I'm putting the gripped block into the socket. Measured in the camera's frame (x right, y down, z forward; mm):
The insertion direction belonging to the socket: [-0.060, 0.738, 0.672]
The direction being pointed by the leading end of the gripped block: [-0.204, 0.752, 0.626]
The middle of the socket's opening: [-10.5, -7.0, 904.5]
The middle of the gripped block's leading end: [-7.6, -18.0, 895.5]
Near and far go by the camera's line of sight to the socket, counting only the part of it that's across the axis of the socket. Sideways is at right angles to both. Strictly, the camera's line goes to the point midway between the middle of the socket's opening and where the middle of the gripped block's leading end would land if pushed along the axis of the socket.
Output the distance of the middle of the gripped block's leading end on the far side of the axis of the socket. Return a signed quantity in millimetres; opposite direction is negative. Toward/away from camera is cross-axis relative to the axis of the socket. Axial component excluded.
0.8
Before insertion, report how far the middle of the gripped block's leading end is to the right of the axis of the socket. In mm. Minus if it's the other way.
2.0
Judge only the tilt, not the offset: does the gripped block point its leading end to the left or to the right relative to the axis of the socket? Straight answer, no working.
Left
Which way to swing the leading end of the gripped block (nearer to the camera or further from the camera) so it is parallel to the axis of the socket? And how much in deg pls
2.9° further
